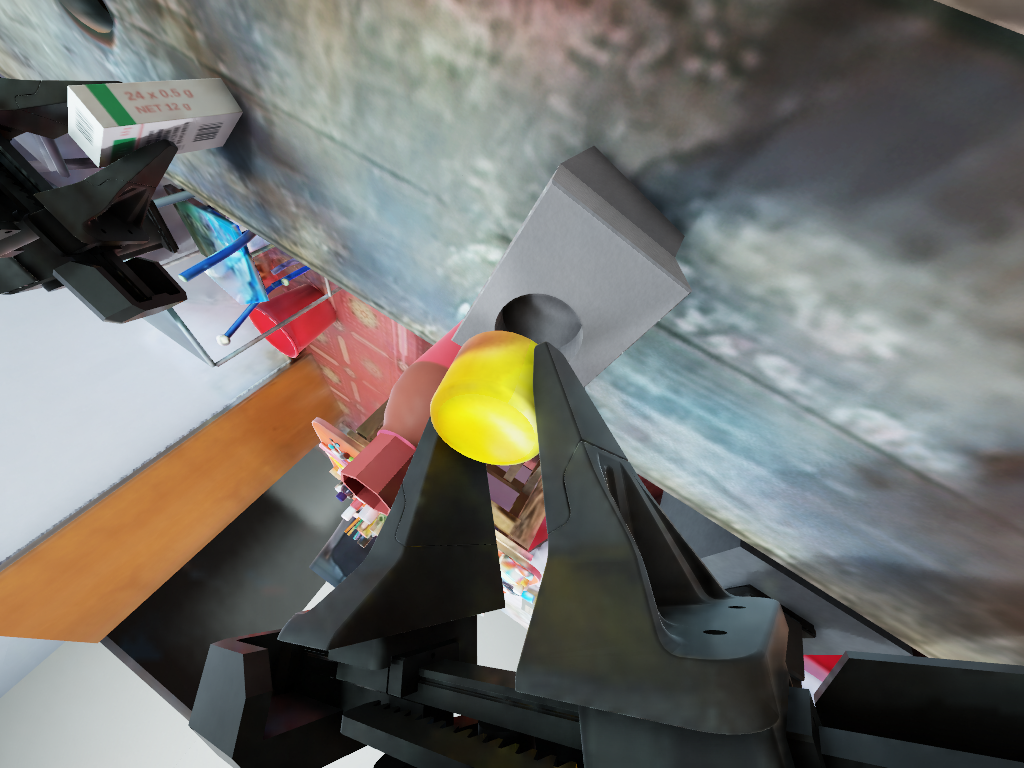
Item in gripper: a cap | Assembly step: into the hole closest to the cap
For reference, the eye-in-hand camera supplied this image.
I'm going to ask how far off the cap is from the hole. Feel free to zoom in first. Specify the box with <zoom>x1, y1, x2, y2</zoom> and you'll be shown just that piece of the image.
<zoom>420, 200, 660, 440</zoom>
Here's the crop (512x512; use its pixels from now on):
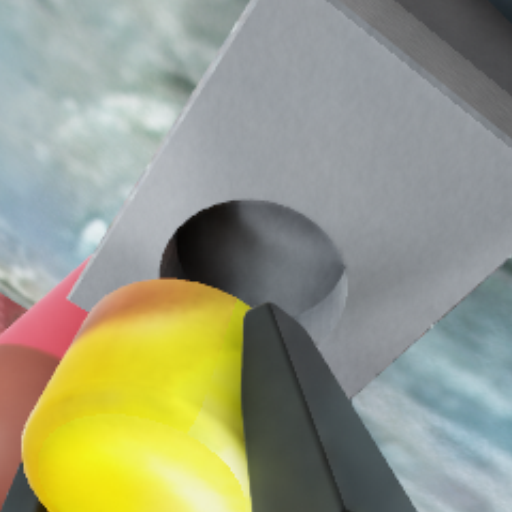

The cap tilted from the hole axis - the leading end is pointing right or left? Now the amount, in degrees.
Right, 2°

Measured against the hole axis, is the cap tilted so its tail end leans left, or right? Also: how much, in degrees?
Left, 2°

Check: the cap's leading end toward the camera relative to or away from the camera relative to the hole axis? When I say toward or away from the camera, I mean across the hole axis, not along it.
Toward

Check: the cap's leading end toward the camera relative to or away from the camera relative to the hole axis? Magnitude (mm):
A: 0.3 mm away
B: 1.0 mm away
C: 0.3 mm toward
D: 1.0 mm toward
D
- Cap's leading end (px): (187, 365)
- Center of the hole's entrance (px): (251, 288)
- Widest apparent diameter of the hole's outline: 189 px
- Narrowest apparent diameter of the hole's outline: 162 px
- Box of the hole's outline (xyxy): [159, 199, 347, 363]
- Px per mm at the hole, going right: 5.4
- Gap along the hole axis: 28.2 mm
